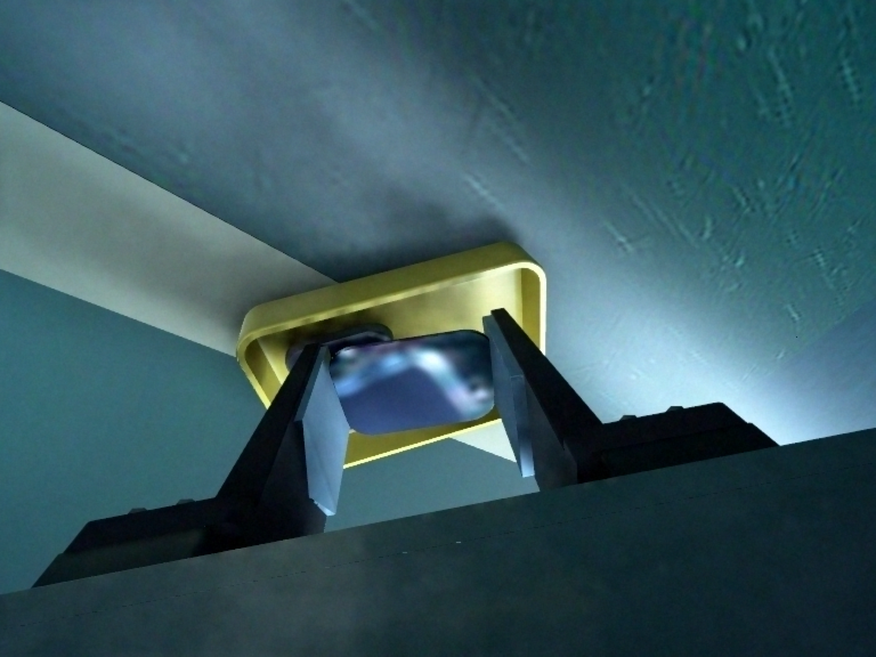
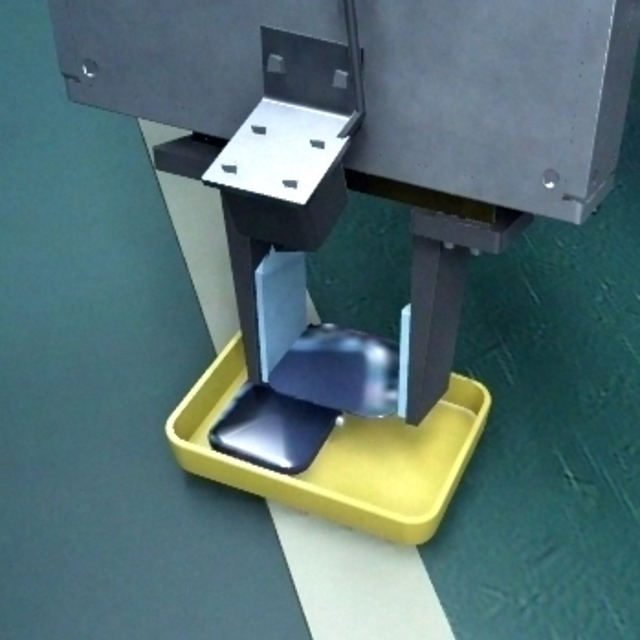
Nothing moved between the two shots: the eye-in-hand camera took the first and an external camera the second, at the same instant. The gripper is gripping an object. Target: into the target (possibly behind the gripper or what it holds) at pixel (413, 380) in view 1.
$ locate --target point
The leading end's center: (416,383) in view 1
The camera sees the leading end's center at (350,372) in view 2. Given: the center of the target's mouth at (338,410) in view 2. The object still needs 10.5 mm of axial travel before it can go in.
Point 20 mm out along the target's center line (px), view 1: (426,426)
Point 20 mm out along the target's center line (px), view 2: (337,369)
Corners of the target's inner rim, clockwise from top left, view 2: (261,310), (490,389), (425,524), (162,434)
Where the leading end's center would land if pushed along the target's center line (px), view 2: (350,393)
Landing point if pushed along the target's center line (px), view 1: (409,360)
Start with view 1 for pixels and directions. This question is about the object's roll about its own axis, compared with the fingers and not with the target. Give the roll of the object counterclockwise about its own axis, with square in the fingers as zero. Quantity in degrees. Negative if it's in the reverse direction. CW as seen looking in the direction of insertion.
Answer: -2
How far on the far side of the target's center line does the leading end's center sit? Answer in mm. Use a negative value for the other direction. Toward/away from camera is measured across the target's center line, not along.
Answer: -9
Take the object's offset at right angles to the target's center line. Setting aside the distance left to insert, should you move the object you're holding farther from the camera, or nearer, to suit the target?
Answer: Farther
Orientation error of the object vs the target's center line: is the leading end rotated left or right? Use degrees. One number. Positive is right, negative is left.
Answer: +8
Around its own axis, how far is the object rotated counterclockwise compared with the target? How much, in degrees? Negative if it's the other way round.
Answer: -2
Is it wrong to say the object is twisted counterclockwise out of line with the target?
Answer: Yes
